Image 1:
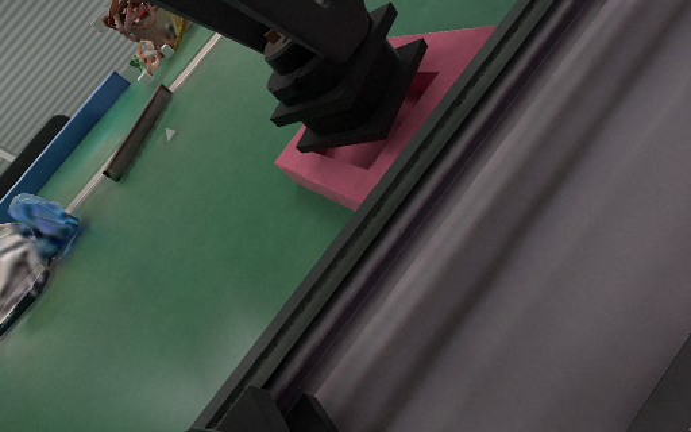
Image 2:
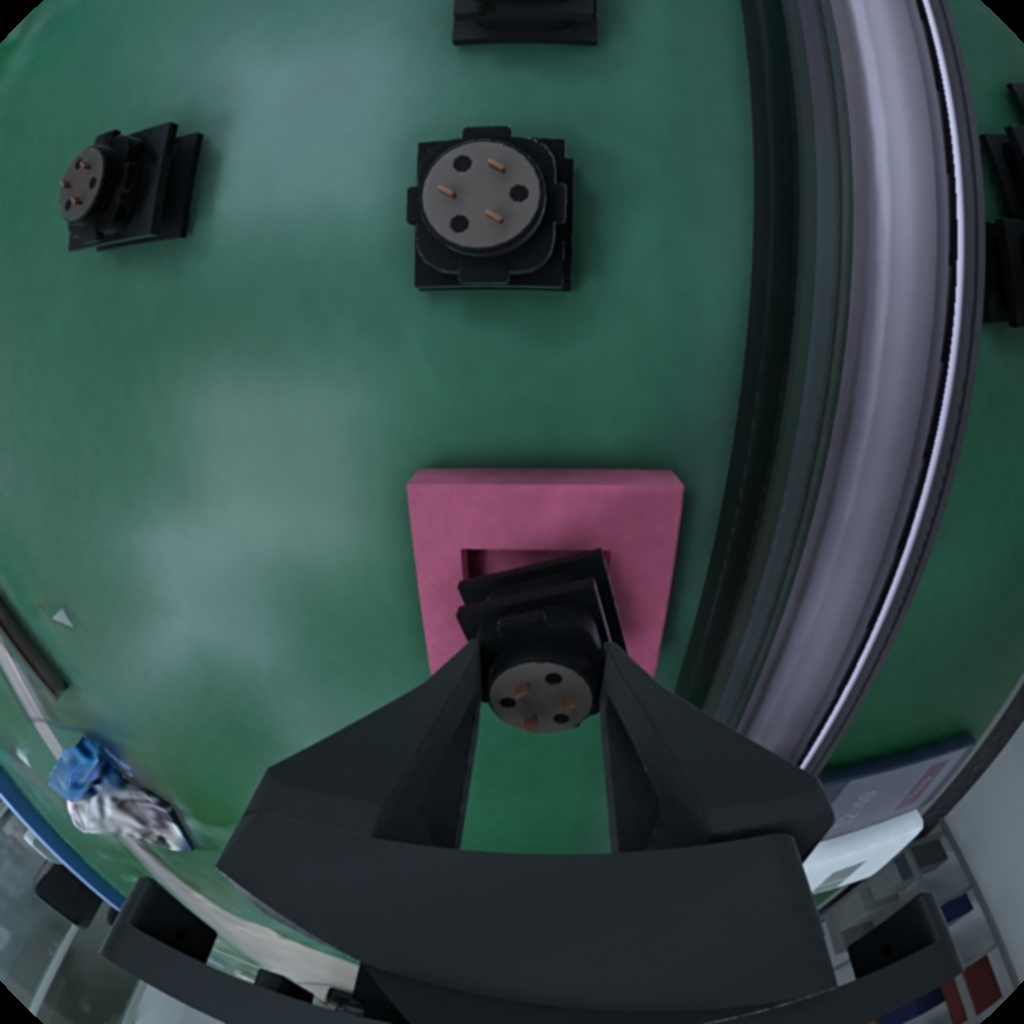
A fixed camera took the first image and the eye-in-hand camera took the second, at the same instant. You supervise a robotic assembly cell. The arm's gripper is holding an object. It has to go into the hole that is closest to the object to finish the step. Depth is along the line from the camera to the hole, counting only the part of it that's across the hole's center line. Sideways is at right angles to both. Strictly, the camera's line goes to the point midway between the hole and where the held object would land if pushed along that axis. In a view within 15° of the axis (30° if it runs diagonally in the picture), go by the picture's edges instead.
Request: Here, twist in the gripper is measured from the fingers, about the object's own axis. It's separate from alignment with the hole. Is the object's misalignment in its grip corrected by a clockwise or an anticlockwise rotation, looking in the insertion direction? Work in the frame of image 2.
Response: Clockwise
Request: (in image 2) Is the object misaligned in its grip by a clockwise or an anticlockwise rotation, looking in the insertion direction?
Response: Anticlockwise
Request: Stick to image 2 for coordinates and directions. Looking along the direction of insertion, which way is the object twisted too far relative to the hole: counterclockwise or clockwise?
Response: counterclockwise
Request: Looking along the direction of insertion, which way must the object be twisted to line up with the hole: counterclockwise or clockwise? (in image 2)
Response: clockwise
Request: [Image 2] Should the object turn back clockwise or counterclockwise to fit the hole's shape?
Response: clockwise
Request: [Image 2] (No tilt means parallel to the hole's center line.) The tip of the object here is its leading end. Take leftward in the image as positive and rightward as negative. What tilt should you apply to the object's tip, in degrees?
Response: 2°
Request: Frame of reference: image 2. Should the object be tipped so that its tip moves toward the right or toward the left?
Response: Its tip should move toward the left.
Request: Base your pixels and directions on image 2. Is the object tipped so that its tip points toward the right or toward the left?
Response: Its tip points toward the right.
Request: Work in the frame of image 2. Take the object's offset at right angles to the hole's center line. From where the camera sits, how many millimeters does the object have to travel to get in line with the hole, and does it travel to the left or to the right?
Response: 3.8 mm, to the left
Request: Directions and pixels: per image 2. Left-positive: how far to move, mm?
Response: 3.8 mm
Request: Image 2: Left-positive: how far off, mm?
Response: -3.8 mm
